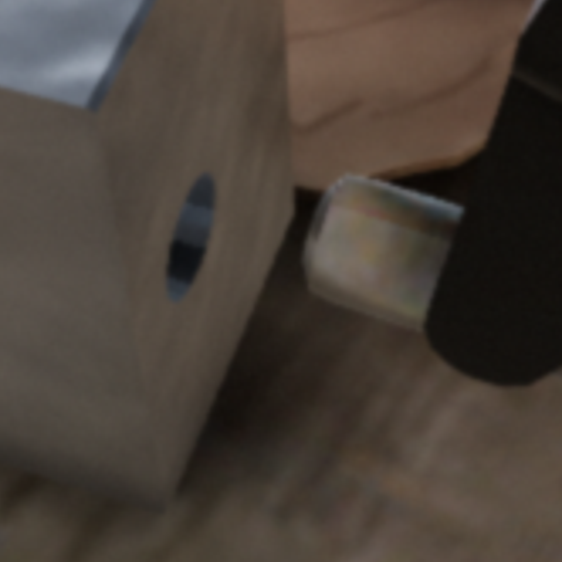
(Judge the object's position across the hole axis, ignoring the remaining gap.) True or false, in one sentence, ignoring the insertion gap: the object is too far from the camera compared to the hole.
False, it is not too far from the camera.
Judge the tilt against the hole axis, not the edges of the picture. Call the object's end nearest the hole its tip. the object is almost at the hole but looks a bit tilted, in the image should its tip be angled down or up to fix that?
its tip should be angled down.
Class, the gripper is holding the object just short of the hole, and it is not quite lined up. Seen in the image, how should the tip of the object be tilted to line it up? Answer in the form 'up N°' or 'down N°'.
down 3°
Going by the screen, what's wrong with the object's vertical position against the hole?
It's high
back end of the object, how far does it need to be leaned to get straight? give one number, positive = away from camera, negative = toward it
-3°
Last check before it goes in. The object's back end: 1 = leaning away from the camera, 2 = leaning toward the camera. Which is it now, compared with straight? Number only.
1
